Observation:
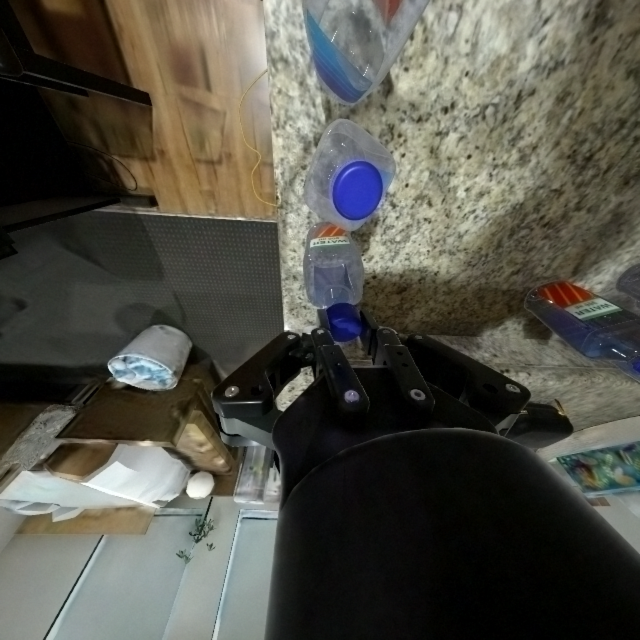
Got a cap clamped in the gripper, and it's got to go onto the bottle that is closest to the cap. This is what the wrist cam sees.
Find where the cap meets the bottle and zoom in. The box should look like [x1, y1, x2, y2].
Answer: [270, 270, 370, 370]
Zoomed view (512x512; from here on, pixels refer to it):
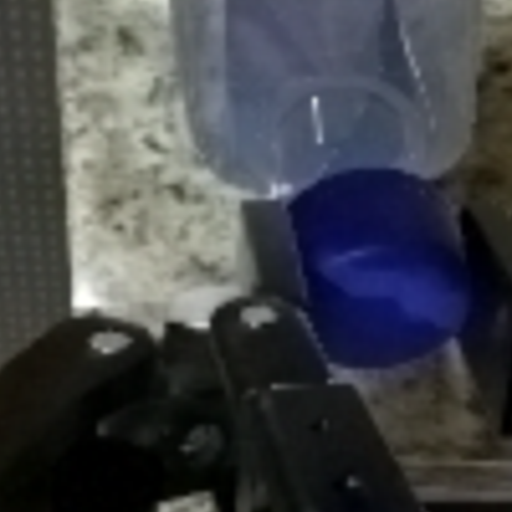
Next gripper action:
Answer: Swing the cap's back end 4° toward the viewer, pivoting on its leading end. Move the cap 2 mm to the left. Then slide it straight on.
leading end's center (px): (364, 237)
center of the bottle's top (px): (347, 196)
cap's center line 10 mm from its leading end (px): (371, 279)
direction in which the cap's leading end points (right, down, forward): [-0.04, -0.69, 0.72]
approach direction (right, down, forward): [-0.01, -0.65, 0.76]
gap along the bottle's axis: 12 mm
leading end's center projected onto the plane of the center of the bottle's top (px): (358, 194)
